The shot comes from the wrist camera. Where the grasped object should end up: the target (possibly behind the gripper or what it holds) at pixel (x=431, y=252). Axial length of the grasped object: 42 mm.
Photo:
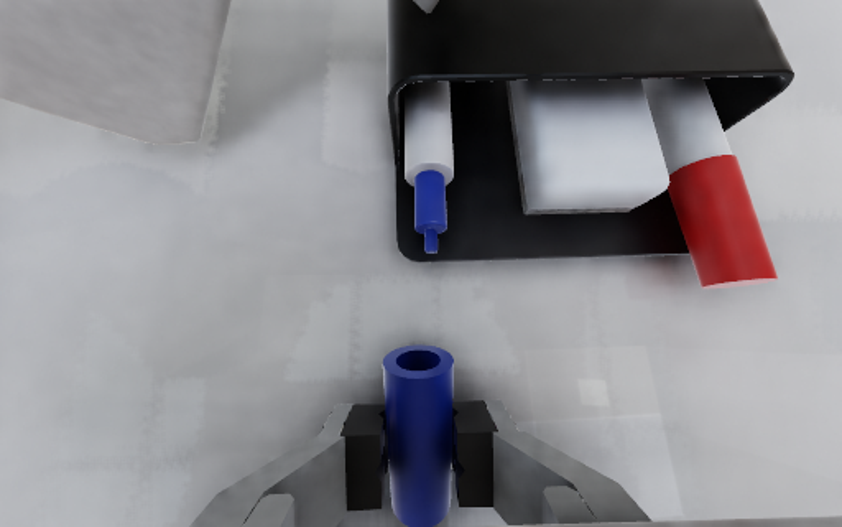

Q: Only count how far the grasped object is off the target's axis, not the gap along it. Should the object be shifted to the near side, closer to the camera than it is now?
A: No
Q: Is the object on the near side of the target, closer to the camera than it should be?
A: Yes
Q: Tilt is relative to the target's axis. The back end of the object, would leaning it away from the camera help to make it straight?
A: No
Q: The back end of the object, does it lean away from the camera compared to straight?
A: Yes
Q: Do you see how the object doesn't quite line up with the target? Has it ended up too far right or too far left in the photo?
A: It's ended up too far left.
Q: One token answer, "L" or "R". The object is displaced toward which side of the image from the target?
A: L
